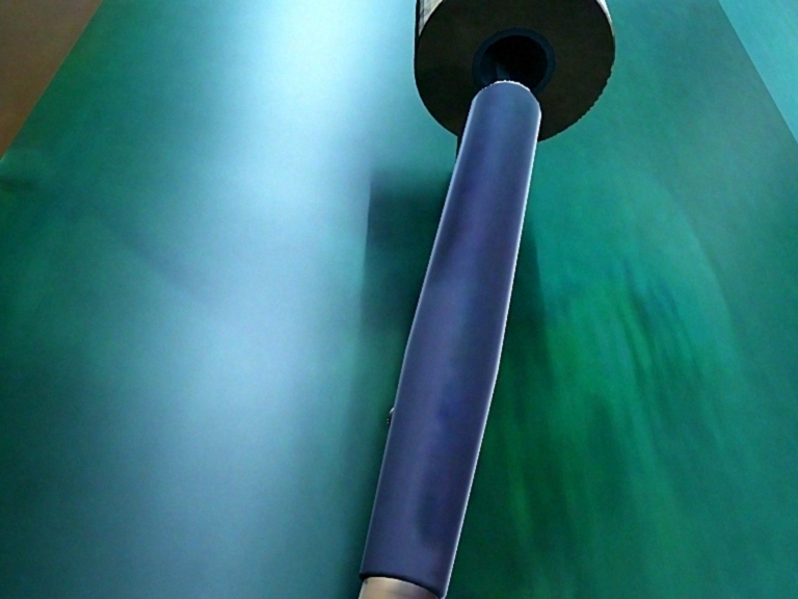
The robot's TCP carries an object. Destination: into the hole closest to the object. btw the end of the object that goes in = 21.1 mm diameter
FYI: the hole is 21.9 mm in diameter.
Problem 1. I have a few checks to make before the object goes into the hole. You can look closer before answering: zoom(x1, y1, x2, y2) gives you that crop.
zoom(340, 0, 620, 280)
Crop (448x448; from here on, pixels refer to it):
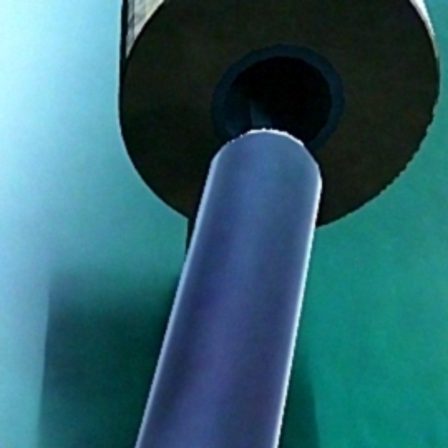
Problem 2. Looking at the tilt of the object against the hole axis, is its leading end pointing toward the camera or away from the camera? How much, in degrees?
toward, 1 deg
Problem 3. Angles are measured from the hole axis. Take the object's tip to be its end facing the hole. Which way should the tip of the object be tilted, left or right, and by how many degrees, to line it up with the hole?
Left, 12 degrees
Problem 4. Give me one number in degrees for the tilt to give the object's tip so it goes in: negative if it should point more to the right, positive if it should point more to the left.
+12°
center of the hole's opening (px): (277, 107)
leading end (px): (267, 168)
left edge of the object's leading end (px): (218, 171)
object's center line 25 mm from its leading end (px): (248, 254)
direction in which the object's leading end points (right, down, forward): [0.22, -0.77, 0.59]
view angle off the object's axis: 37 deg
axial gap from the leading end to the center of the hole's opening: 21.6 mm
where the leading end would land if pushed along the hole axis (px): (259, 107)
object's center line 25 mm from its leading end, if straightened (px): (277, 249)
